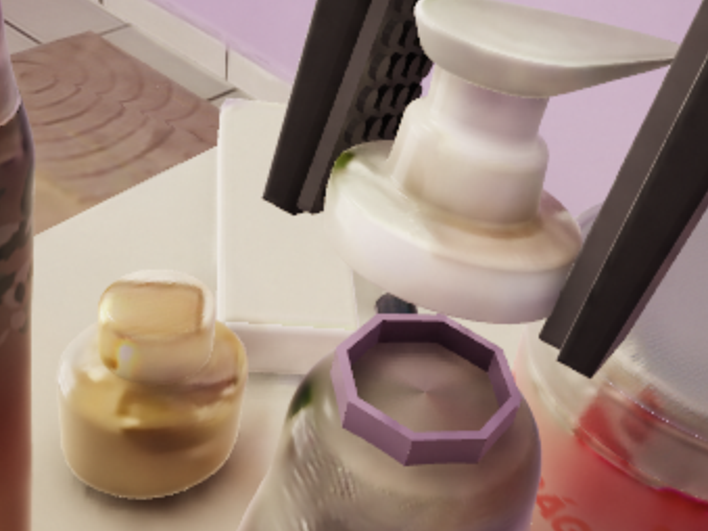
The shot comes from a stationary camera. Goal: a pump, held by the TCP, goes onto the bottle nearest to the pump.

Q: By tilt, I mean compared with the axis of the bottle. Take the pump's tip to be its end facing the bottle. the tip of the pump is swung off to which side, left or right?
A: left

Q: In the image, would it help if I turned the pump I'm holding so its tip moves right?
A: Yes

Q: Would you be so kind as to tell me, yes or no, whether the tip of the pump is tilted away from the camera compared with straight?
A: No

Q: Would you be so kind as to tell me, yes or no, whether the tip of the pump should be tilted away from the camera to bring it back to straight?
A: Yes

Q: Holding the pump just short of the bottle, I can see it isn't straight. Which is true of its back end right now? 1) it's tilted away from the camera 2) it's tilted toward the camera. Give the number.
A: 1

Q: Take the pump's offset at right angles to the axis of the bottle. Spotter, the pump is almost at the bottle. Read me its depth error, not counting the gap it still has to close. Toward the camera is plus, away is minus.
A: +5.1 mm

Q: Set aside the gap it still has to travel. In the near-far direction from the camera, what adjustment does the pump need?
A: Move it farther from the camera.

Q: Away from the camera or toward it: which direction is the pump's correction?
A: Away from the camera.

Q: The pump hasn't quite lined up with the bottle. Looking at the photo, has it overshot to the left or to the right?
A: It has overshot to the left.

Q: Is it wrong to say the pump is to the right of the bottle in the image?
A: Yes
